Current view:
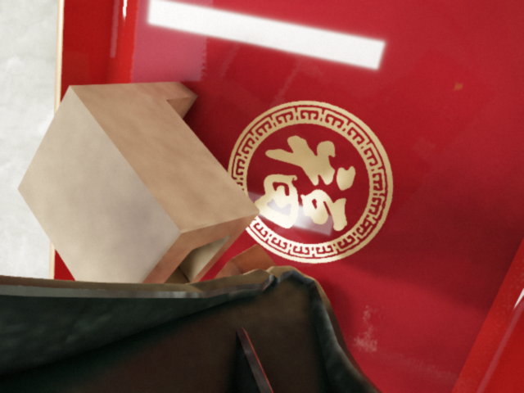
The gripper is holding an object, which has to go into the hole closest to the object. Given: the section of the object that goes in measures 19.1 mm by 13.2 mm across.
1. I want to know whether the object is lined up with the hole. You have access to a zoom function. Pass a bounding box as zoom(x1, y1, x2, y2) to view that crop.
zoom(110, 190, 280, 360)
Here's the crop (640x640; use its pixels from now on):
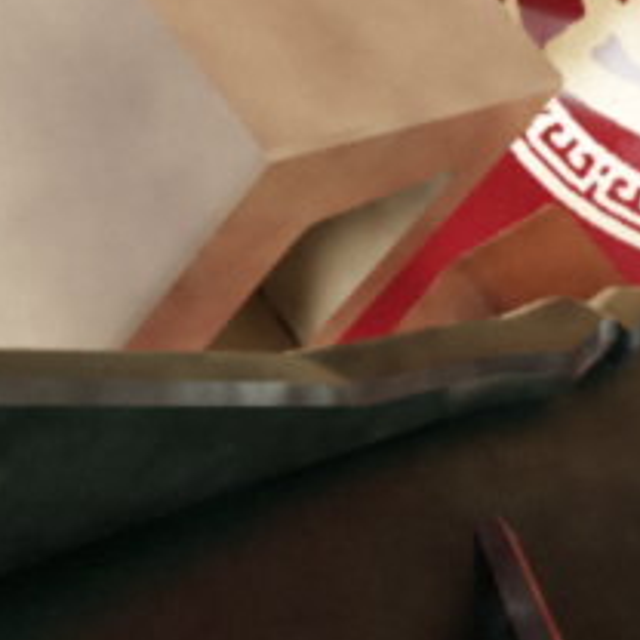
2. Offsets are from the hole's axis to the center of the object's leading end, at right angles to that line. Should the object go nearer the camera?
Yes
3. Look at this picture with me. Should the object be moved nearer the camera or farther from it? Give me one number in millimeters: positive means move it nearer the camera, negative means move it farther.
+8.3 mm
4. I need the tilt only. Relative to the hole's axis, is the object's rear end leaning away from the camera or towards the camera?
towards
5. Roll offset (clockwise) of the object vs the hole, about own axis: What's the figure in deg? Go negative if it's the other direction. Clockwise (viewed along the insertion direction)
0
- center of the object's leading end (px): (436, 293)
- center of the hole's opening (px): (310, 287)
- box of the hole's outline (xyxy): [171, 167, 460, 393]
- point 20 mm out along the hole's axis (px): (489, 527)
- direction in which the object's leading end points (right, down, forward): [-0.62, -0.70, 0.35]
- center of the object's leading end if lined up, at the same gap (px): (344, 333)
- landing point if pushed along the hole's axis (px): (404, 251)
